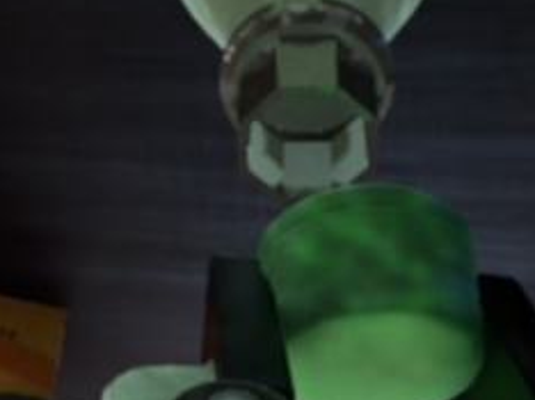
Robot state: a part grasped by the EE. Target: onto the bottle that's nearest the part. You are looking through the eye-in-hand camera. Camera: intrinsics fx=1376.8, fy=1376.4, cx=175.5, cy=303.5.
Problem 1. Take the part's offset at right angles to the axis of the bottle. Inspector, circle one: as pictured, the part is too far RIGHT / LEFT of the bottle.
Right
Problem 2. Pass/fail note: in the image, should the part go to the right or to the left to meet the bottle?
To the left
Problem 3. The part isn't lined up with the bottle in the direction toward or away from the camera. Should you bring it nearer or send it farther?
Farther
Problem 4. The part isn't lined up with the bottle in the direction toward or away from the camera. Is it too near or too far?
Too near
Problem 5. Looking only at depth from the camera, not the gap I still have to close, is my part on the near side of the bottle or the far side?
It's on the near side.
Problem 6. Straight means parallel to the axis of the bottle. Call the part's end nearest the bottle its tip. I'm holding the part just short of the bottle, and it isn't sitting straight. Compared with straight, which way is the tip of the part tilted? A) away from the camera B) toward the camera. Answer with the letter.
B
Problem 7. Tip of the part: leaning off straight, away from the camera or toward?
Toward
